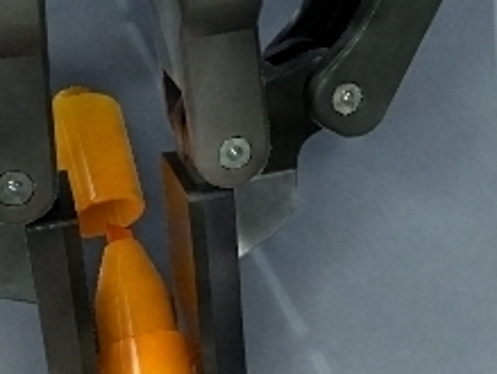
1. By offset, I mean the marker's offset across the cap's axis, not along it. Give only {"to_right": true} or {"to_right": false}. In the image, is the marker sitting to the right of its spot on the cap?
{"to_right": true}

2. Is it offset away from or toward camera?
Away

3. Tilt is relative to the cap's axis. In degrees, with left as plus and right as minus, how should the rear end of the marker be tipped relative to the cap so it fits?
-5°

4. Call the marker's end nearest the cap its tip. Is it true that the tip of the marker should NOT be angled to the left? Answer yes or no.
no

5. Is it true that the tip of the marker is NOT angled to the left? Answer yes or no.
yes
